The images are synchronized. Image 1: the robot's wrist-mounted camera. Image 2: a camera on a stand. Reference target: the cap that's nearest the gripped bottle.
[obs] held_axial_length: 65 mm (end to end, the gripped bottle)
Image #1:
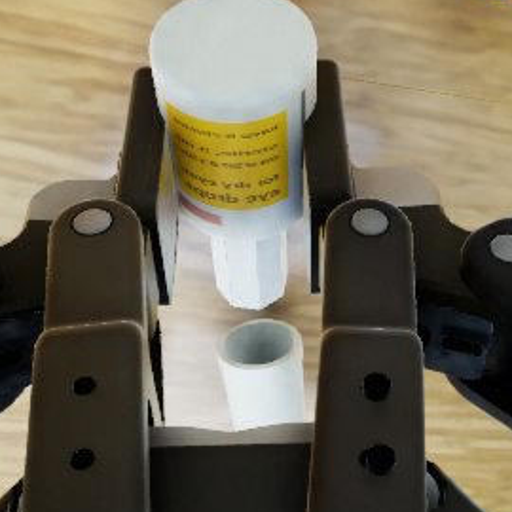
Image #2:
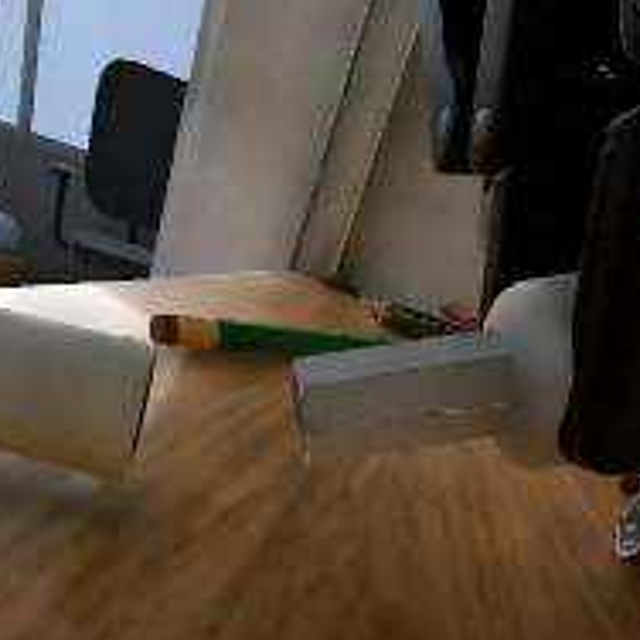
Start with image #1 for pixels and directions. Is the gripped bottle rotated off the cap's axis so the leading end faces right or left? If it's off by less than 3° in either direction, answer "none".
none
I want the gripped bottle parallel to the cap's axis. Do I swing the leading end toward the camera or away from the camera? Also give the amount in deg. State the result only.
24° toward
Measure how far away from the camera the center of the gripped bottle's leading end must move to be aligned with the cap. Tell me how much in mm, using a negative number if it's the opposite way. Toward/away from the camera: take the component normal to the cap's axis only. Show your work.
Image #1: leading end at (252, 280), cap at (259, 342)
Image #2: leading end at (299, 413), cap at (142, 416)
Let g be the gap along the axis, d the offset away from image #1's camera, and s the offset to the right in image #1
s ≈ 0.4 mm
In image #1 it looks 13.2 mm out along the axis: 0.81 g + 0.58 d = 13.2
In image #2 it looks -5.7 mm across the axis (down is positive): 0.97 d + 0.26 s = -5.7
Solving: g = 20.6 mm, d = -6.0 mm
Answer: 6.0
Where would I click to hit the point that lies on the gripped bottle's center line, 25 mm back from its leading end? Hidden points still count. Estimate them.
(246, 204)
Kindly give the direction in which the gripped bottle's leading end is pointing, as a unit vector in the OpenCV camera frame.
[0.00, 0.58, 0.82]
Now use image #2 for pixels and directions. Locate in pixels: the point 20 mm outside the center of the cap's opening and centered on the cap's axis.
(283, 451)
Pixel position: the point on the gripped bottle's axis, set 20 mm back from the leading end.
(445, 391)
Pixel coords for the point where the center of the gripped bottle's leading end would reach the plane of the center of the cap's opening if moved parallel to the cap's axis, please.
(151, 373)
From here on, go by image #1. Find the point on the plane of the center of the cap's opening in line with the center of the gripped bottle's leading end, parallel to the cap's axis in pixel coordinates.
(263, 358)
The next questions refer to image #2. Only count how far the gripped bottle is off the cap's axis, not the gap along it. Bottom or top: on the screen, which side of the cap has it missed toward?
top
